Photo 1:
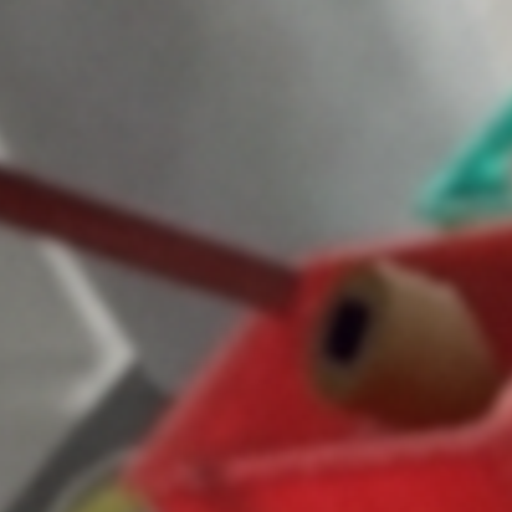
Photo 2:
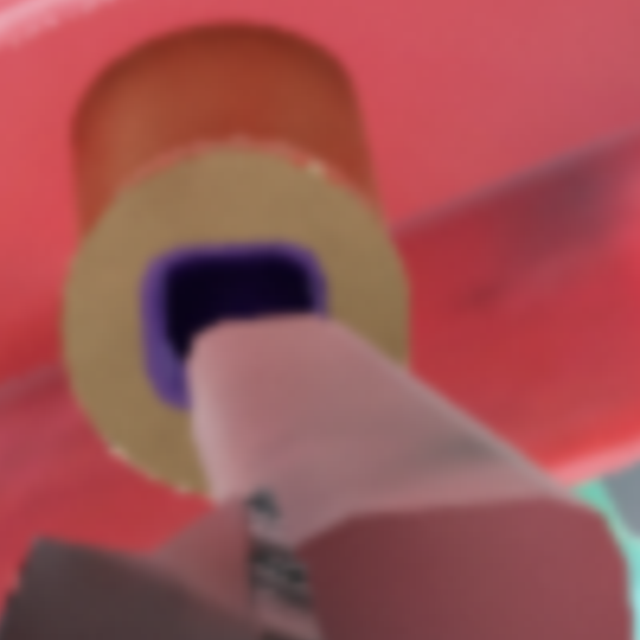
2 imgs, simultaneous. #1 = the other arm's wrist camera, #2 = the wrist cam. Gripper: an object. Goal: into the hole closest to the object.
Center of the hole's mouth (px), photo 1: (347, 331)
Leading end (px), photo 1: (286, 289)
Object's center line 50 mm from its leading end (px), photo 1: (123, 235)
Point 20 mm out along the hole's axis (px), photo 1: (287, 307)
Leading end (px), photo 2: (273, 390)
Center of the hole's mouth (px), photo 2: (235, 326)
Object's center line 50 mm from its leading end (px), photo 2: (319, 457)
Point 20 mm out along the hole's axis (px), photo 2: (232, 352)
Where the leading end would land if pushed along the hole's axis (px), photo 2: (273, 361)
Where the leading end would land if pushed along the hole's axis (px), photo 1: (345, 313)
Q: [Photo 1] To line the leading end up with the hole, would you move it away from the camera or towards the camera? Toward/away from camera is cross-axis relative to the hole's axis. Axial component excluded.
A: Towards
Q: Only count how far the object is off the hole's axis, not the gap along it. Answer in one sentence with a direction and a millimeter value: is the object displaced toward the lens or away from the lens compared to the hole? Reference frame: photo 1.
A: It is displaced 3.8 mm away from the lens.
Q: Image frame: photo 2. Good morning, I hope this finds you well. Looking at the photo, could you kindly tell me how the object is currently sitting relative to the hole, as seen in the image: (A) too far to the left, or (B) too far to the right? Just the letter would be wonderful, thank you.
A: B
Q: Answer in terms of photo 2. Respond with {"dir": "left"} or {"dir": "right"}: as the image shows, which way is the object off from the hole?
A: {"dir": "right"}
